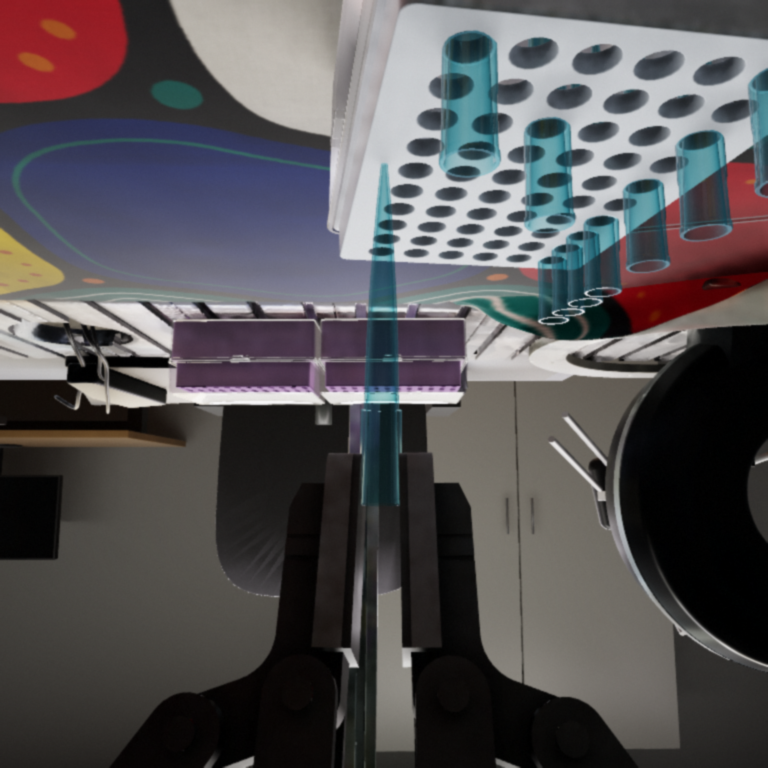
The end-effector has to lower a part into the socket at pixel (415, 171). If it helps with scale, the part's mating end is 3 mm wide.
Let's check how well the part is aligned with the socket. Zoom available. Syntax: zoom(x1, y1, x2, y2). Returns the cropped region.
zoom(250, 100, 480, 330)
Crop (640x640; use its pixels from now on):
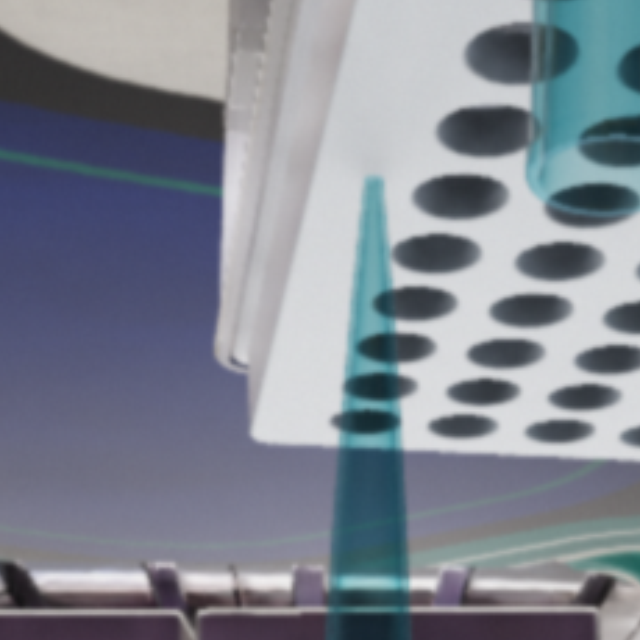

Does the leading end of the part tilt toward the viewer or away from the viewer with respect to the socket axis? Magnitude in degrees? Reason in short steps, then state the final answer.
If it were straight, the part would be seen about 64° from end-on
It's seen about 66° from end-on
Its rear end leans 66 - 64 = 2° away from the viewer, so its leading end points toward the viewer
Final answer: 2 degrees toward

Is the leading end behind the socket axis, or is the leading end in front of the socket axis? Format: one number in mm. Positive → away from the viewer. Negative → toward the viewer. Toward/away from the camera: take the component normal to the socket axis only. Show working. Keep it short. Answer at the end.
Leading end at (373, 179), socket at (461, 198)
Gap along the axis ≈ 0.2 mm
Pushed straight in, it lands at (373, 176)
Its miss has a component of 22.4 px toward the viewer
Scale that way ≈ 6.01 px/mm
Offset = 22.4 / 6.01 = 3.7 mm
Final answer: -3.7

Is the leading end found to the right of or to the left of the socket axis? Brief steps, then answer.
Leading end at (373, 179), socket at (461, 198)
Gap along the axis ≈ 0.2 mm
Pushed straight in, it lands at (373, 176)
Its miss has a component of 87.3 px to the left
Scale that way ≈ 12.98 px/mm
Offset = 87.3 / 12.98 = 6.7 mm
Final answer: left

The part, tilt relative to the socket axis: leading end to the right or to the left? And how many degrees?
1 degree right

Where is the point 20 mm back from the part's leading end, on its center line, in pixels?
(370, 435)

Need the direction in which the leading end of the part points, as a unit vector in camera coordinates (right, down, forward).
[0.01, -0.99, 0.10]

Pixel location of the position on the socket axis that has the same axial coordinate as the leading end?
(461, 200)
